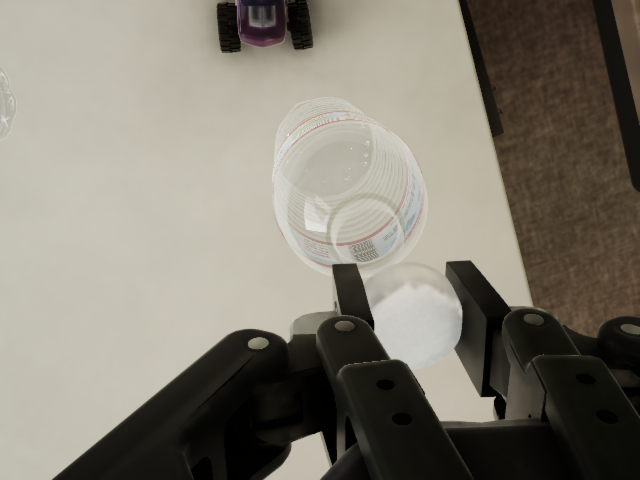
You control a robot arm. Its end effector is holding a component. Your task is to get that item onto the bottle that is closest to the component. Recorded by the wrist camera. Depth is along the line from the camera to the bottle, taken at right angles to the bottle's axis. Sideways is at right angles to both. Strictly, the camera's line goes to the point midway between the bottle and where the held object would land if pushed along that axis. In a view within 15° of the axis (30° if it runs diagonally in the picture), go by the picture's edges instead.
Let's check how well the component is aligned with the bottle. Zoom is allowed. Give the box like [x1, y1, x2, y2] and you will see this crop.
[300, 180, 520, 400]
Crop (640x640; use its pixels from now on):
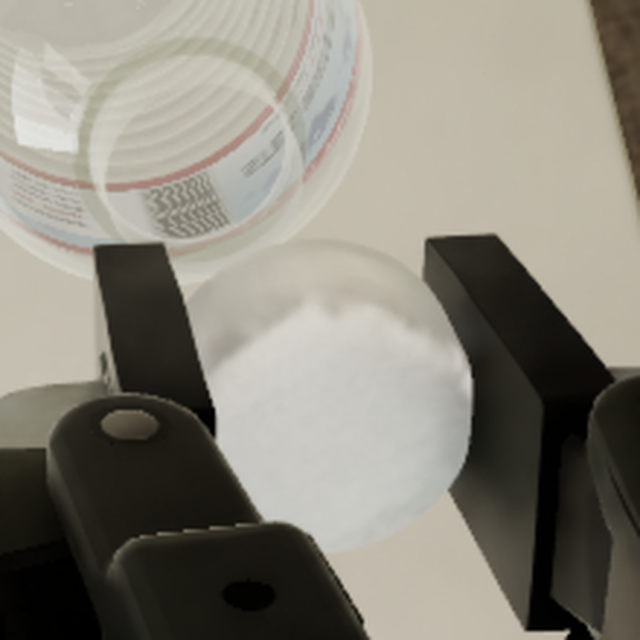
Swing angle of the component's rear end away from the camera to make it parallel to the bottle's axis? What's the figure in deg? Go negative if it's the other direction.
-3.3
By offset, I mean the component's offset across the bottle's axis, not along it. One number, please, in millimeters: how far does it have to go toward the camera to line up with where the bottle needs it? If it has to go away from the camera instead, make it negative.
+9.7 mm
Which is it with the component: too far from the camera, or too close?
Too far from the camera, 9.7 mm.
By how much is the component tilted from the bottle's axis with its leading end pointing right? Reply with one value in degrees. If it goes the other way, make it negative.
2.6
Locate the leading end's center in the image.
x=305, y=370
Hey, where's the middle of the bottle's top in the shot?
x=204, y=181
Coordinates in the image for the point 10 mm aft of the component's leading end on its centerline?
x=326, y=424
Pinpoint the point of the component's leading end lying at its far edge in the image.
x=359, y=481
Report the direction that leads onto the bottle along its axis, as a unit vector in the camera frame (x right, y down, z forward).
[-0.07, -0.32, 0.94]
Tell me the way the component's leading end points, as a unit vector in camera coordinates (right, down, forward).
[-0.06, -0.39, 0.92]
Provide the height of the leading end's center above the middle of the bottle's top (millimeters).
31.8 mm
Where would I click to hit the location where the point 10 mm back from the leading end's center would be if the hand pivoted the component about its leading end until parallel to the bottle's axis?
x=328, y=417
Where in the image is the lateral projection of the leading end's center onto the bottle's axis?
x=257, y=290
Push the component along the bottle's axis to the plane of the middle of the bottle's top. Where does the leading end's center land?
x=245, y=250
